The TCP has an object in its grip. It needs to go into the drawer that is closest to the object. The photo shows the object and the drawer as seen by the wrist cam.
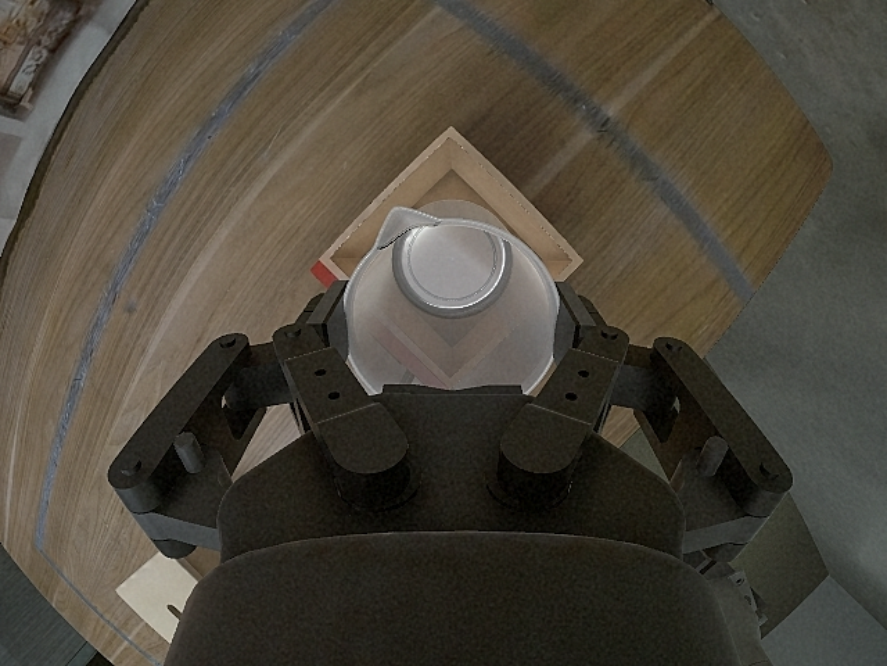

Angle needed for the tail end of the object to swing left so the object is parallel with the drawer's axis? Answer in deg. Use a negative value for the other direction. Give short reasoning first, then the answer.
Leading end at x=452, y=258
50 mm back along its center line: x=451, y=287
If it were straight, that would be at x=450, y=258
The difference has a component of 0.8 px right
At about 2.31 px/mm, that's 0.8 / 2.31 = 0.3 mm
Its tail end leans asin(0.3 / 50) = 0° that way
Answer: 0
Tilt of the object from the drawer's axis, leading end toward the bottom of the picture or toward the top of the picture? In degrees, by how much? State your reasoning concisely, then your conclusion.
Leading end at x=452, y=258
50 mm back along its center line: x=451, y=287
If it were straight, that would be at x=450, y=258
The difference has a component of 29.4 px toward the bottom of the picture
At about 2.3 px/mm, that's 29.4 / 2.3 = 12.8 mm
Its tail end leans asin(12.8 / 50) = 15° that way, so its leading end points toward the top of the picture
Answer: 15° up
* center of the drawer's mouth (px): x=450, y=257
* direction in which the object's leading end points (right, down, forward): [0.02, -0.42, 0.91]
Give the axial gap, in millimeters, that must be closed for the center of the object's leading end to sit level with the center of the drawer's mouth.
Can't tell exactly when looking along the axis: about 5 to 30 mm. A look from the side would help.
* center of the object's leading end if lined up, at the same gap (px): x=450, y=256
